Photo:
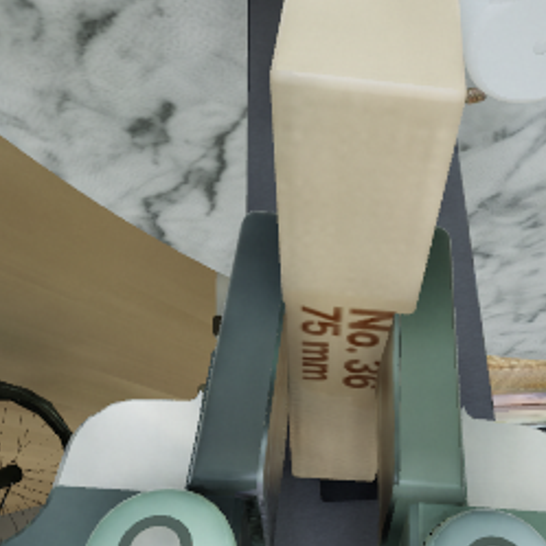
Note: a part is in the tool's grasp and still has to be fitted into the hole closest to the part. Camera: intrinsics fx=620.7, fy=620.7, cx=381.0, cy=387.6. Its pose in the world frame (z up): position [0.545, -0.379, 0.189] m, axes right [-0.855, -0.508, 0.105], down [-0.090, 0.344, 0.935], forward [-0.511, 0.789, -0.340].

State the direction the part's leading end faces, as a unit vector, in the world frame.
[-0.40, 0.90, 0.18]
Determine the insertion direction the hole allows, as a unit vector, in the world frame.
[-0.44, 0.90, 0.00]
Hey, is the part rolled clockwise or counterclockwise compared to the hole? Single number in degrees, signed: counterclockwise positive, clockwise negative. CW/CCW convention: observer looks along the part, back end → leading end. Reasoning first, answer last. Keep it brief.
Across its leading end, its midline runs from [298, 415] to [376, 420]
Matched to the hole, that would run from [297, 419] to [376, 417]
So it's rolled about 6° clockwise
Answer: -6
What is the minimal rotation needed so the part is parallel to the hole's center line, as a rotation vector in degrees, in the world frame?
[-9, -5, 2]
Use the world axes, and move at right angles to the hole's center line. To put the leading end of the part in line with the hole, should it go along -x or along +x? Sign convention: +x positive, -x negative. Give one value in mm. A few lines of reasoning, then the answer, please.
Move right ≈ 5.2 mm, along [-0.88, -0.43, 0.19]
Move to the far side ≈ 0.6 mm, along [-0.17, -0.09, -0.98]
x: 5.2 × -0.88 + 0.6 × -0.17 = -4.7 mm
Answer: -4.7
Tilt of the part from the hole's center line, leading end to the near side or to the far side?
Near side
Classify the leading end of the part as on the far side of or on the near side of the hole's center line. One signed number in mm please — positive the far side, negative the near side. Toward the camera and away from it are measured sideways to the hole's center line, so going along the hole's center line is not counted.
-0.6
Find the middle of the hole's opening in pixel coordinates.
[364, 427]
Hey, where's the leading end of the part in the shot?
[337, 418]
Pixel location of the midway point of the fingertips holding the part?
[349, 274]
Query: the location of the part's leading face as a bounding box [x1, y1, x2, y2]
[291, 359, 378, 483]
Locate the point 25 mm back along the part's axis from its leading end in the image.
[344, 340]
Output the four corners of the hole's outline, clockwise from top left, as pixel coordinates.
[315, 362], [404, 359], [416, 497], [320, 502]
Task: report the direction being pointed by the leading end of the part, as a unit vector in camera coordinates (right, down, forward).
[-0.10, 0.51, 0.85]
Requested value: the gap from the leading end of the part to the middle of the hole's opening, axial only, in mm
6.1
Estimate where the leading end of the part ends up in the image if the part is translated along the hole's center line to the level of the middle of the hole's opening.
[337, 427]
